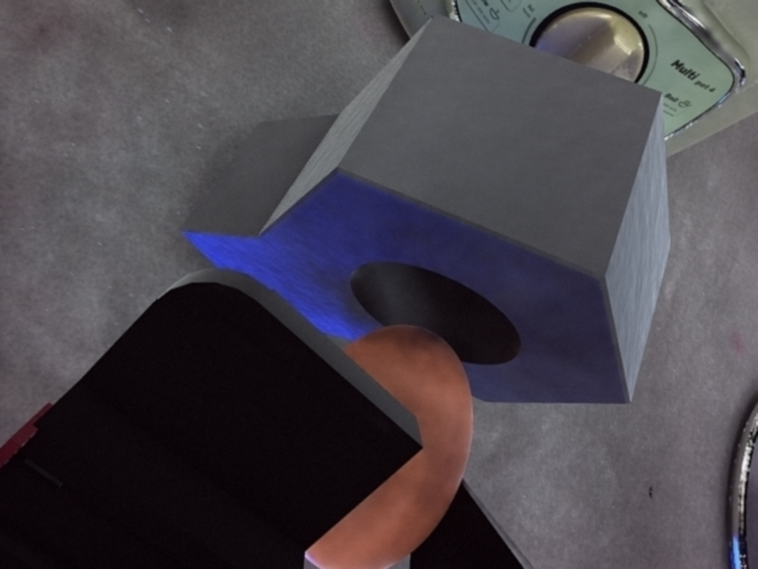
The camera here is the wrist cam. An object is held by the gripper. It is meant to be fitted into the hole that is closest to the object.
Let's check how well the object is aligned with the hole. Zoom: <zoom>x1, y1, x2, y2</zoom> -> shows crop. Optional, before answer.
<zoom>170, 99, 640, 569</zoom>
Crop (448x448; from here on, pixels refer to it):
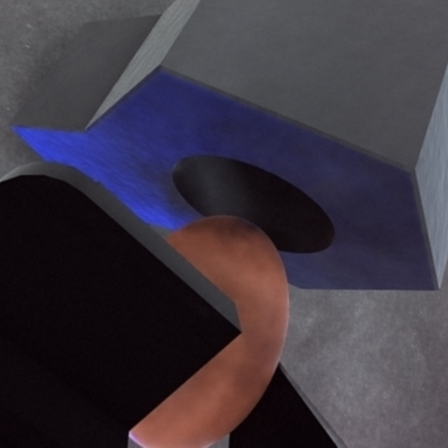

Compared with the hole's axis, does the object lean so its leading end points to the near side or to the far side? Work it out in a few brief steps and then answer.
If it were straight, the object would be seen about 68° from end-on
It's seen about 72° from end-on
Its tail end leans 72 - 68 = 4° to the far side, so its leading end points to the near side
Answer: near side

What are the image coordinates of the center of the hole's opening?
(249, 208)

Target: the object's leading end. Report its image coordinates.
(246, 223)

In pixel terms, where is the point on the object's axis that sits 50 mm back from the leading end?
(165, 400)

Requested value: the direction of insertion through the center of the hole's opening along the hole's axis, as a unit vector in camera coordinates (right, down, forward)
[0.42, -0.81, 0.41]

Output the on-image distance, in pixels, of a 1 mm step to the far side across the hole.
1.4

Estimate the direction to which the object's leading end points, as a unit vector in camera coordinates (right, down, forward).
[0.43, -0.83, 0.35]

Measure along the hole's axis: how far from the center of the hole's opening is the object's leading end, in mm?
4.6 mm

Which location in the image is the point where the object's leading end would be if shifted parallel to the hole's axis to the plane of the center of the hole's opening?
(252, 209)

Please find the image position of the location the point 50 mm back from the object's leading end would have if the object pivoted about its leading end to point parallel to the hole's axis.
(165, 400)
